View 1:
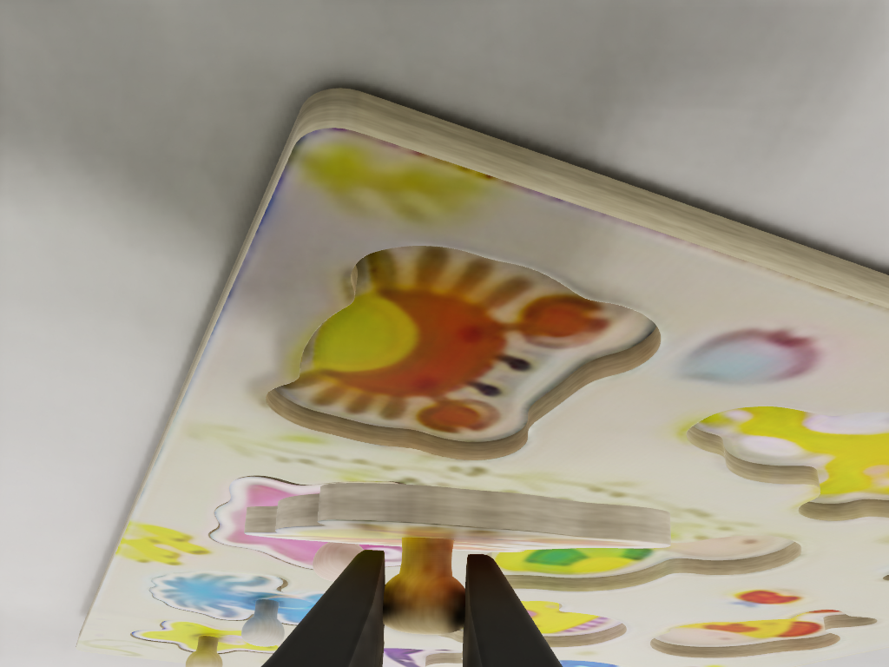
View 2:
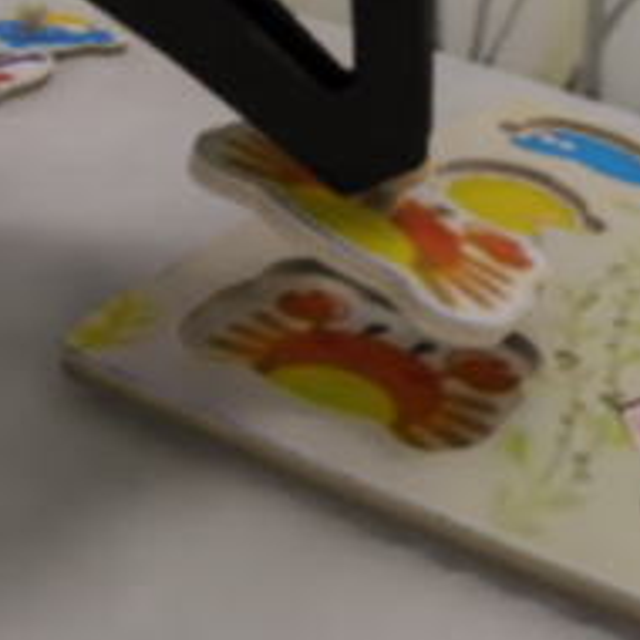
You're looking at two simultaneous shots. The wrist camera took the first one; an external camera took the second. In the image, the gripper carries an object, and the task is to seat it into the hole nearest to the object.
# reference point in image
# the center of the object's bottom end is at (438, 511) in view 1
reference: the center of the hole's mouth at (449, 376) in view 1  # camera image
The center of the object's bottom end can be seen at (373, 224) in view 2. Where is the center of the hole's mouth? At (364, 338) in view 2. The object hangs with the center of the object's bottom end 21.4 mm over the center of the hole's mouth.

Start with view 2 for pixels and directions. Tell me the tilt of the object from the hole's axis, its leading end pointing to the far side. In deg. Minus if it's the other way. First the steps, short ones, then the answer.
Leading end at (373, 224)
10 mm back along its center line: (400, 171)
If it were straight, that would be at (384, 166)
The difference has a component of 0.0 px to the far side
At about 2.18 px/mm, that's 0.0 / 2.18 = 0.0 mm
Its tail end leans asin(0.0 / 10) = 0° that way
So: 0
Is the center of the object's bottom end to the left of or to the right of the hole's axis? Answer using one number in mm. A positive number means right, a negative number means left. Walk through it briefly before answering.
Leading end at (373, 224), hole at (364, 338)
Gap along the axis ≈ 21.4 mm
Pushed straight in, it lands at (354, 338)
Its miss has a component of 10.6 px left
Scale that way ≈ 5.76 px/mm
Offset = 10.6 / 5.76 = 1.8 mm
So: -1.8
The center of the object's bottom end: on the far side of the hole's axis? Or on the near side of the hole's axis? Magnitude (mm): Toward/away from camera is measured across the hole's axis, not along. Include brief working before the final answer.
View 2: leading end at (373, 224), hole at (364, 338)
View 1: leading end at (438, 511), hole at (449, 376)
Let g be the gap along the axis, d the offset away from view 2's camera, and s the offset to the right in view 2
s ≈ -1.8 mm
In view 2 it looks 18.3 mm out along the axis: 0.86 g + 0.51 d = 18.3
In view 1 it looks -0.3 mm across the axis (right is positive): 1.0 d + 0.04 s = -0.3
Solving: g = 21.4 mm, d = -0.2 mm
So: near side, 0.2 mm
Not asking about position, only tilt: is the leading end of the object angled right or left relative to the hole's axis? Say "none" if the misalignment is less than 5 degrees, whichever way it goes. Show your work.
Leading end at (373, 224)
10 mm back along its center line: (400, 171)
If it were straight, that would be at (384, 166)
The difference has a component of 16.1 px right
At about 6.36 px/mm, that's 16.1 / 6.36 = 2.5 mm
Its tail end leans asin(2.5 / 10) = 14° that way, so its leading end points left
So: left
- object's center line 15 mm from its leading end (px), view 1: (432, 629)
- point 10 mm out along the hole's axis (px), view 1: (445, 438)
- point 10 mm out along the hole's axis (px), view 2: (373, 287)
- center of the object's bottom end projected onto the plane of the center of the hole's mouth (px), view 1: (447, 370)
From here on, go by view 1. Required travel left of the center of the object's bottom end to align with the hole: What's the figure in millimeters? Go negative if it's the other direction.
-0.4
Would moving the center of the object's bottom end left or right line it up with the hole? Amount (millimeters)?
right, 0.4 mm
